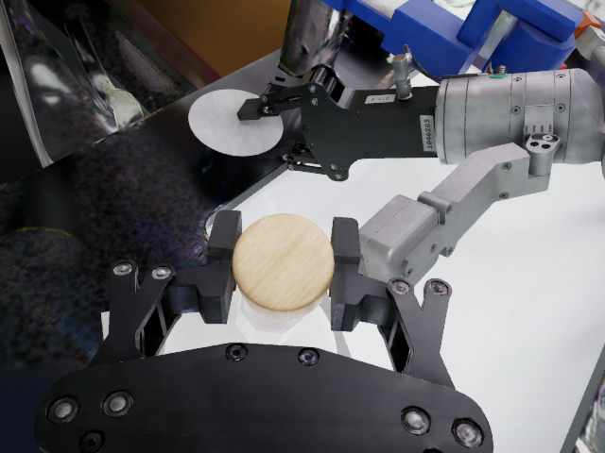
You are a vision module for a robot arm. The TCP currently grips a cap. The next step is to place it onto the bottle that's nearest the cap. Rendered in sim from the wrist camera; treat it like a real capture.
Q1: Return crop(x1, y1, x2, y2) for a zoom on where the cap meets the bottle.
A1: crop(200, 200, 370, 370)
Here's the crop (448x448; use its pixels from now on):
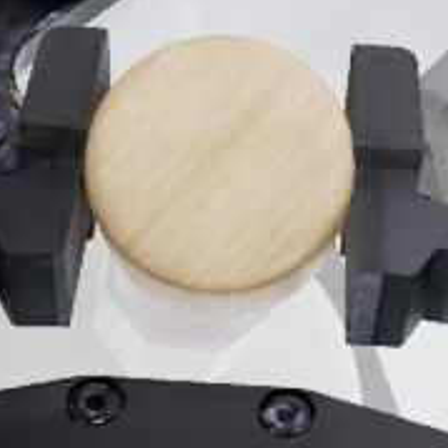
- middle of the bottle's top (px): (192,269)
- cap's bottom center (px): (221,195)
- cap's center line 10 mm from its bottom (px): (220,172)
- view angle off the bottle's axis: 27 deg
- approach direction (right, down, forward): [-0.21, 0.56, 0.80]
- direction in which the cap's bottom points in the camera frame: [-0.03, 0.36, 0.93]
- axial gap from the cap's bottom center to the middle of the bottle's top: 21.2 mm
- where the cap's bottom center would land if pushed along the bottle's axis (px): (192,270)
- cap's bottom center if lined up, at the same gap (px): (220,193)
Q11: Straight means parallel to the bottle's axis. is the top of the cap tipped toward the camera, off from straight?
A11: yes
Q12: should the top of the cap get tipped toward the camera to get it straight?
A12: no
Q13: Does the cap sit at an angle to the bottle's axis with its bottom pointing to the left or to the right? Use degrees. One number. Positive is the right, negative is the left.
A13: 6
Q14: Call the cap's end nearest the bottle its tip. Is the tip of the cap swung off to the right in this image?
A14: Yes.
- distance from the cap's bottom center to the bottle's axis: 0.3 mm
